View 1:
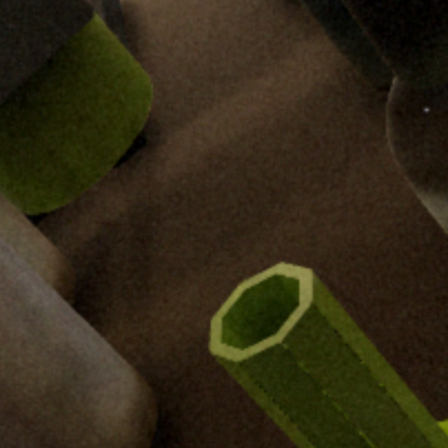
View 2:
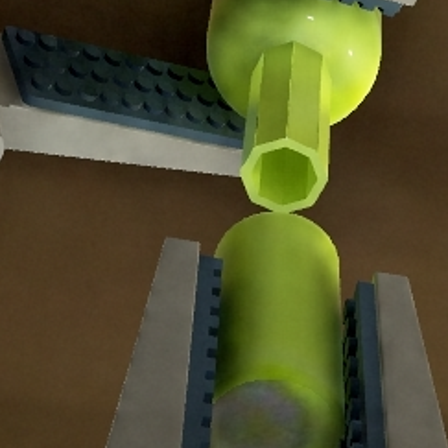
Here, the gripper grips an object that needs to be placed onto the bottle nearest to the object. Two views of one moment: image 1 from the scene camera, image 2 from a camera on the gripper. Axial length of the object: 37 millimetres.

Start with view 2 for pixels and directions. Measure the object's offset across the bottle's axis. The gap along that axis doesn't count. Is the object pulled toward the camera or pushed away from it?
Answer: pulled
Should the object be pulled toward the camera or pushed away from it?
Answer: pushed
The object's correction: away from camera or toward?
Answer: Away from the camera.
